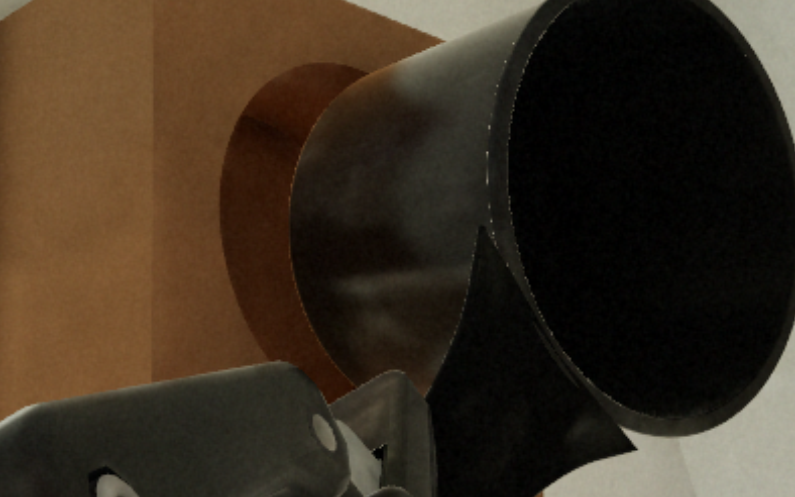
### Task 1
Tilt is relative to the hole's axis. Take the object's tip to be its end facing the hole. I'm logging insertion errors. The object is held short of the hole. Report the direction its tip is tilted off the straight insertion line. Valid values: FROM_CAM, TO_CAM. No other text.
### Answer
FROM_CAM
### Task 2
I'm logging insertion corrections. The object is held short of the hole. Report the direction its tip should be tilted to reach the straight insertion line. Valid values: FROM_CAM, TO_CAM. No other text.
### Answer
TO_CAM
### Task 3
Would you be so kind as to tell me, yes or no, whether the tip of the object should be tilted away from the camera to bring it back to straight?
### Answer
No
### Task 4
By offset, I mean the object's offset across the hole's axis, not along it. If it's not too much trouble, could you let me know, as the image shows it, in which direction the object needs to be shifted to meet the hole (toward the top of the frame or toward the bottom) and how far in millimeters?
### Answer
Toward the top of the frame, 3.7 mm
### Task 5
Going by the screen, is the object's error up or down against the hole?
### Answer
The error is down on the screen.
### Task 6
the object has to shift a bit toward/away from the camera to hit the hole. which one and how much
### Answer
toward, 9.7 mm
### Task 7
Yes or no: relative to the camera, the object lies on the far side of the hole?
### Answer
Yes
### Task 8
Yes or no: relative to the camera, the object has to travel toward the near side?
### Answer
Yes
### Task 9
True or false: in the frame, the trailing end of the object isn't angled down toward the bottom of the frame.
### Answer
False
